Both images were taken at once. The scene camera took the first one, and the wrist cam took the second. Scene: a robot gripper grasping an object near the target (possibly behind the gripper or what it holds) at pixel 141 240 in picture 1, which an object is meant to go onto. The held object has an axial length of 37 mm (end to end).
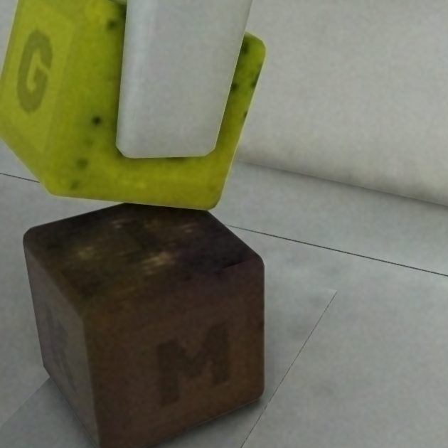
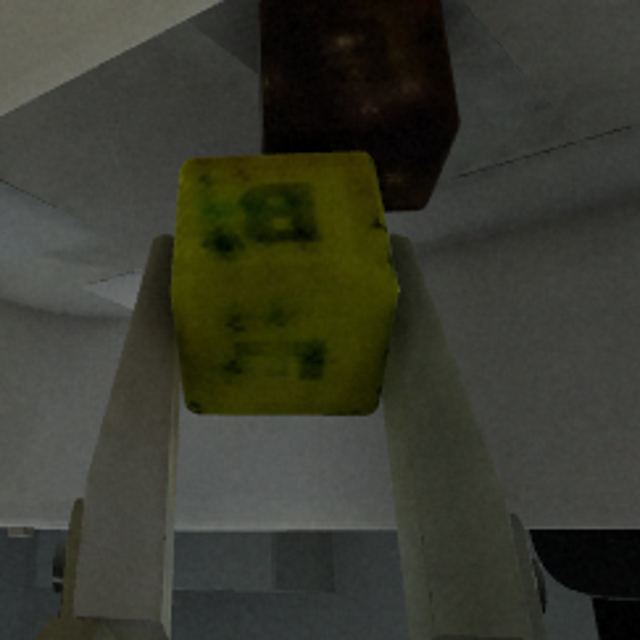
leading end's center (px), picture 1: [102, 172]
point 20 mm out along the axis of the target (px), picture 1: [132, 147]
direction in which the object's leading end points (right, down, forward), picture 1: [-0.33, 0.90, 0.27]
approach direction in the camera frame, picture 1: [-0.05, 0.87, 0.50]
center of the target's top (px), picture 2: [353, 180]
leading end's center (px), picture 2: [274, 218]
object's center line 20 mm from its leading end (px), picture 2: [278, 291]
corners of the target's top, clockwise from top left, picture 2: [267, 139], [461, 130], [425, 214], [266, 219]
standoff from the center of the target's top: 8.0 mm
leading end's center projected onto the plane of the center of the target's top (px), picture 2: [272, 184]
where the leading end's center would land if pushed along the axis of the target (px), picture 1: [106, 206]

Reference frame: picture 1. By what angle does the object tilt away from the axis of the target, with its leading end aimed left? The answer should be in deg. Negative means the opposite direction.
+19

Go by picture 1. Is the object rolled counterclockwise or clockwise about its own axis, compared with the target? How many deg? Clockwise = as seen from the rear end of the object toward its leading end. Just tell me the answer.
0°

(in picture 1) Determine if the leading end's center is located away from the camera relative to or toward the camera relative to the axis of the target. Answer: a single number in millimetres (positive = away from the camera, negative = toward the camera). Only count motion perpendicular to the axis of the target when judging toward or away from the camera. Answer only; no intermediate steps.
+15.2

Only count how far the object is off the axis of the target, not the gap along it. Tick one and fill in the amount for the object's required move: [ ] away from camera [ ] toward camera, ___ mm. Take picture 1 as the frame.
Toward camera, 15.2 mm

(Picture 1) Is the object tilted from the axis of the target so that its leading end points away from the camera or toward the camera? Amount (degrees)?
8° toward
